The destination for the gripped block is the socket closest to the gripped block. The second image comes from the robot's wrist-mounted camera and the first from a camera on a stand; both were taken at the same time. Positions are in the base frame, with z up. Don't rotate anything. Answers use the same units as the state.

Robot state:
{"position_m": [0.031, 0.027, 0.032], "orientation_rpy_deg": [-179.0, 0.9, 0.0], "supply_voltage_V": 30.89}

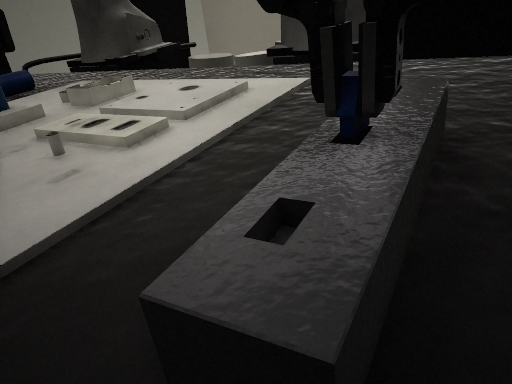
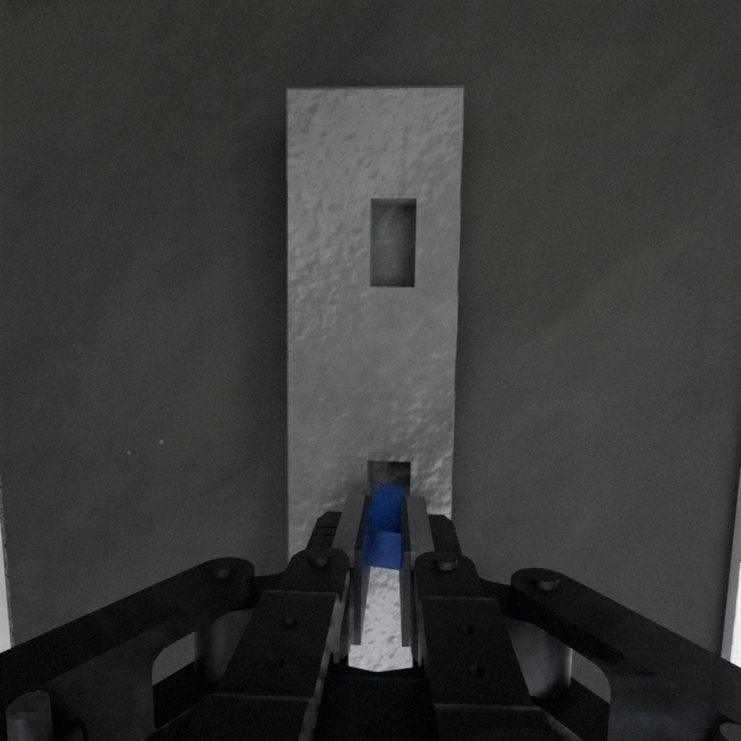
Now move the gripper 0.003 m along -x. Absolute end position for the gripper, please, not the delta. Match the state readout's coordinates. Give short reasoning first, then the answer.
Now at [0.031, 0.027, 0.032]
Move by [-0.003, 0.000, 0.000]
x: 0.031 - 0.003 = 0.028
y: 0.027 + 0.000 = 0.027
z: 0.032 + 0.000 = 0.032
Answer: [0.028, 0.027, 0.032]
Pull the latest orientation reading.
[-179.0, 0.9, 0.0]
